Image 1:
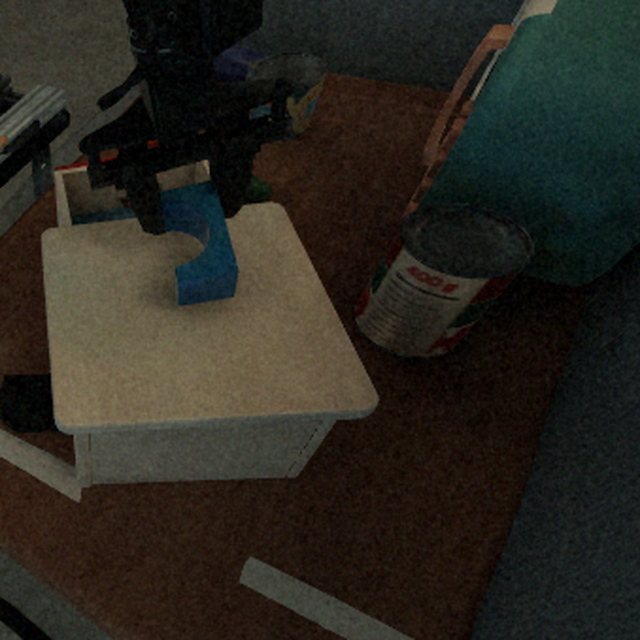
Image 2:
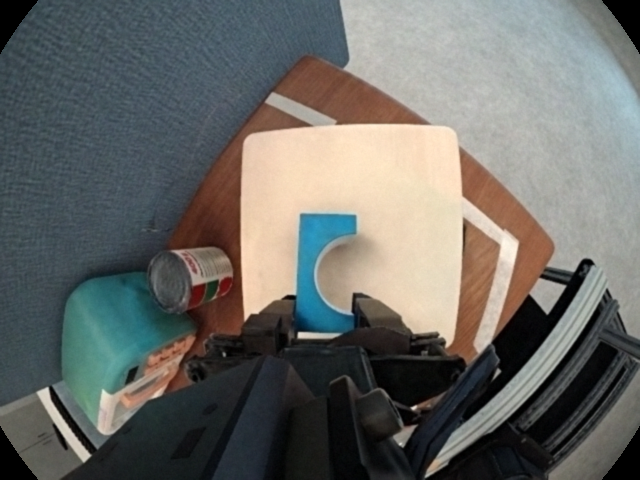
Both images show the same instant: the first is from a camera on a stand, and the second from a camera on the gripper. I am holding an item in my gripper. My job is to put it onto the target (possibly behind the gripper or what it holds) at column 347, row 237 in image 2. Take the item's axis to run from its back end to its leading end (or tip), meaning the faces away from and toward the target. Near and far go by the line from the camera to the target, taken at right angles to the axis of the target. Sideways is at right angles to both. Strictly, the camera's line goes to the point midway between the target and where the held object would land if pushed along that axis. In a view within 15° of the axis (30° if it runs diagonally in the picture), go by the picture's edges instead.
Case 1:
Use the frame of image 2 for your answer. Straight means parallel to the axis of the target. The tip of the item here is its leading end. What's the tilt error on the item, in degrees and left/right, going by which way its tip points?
9° left
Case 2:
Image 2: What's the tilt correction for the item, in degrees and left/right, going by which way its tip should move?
9° right
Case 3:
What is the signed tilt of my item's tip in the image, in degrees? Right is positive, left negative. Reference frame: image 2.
-9°
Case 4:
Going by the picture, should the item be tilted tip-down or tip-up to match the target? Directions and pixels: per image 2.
tip-up
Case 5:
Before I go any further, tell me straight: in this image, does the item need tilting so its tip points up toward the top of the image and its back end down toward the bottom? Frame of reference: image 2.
Yes
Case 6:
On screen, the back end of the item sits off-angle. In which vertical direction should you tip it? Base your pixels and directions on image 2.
Down
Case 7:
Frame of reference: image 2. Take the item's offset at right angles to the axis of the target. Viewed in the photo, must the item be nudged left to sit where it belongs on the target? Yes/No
No
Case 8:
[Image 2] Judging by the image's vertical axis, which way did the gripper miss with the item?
Down
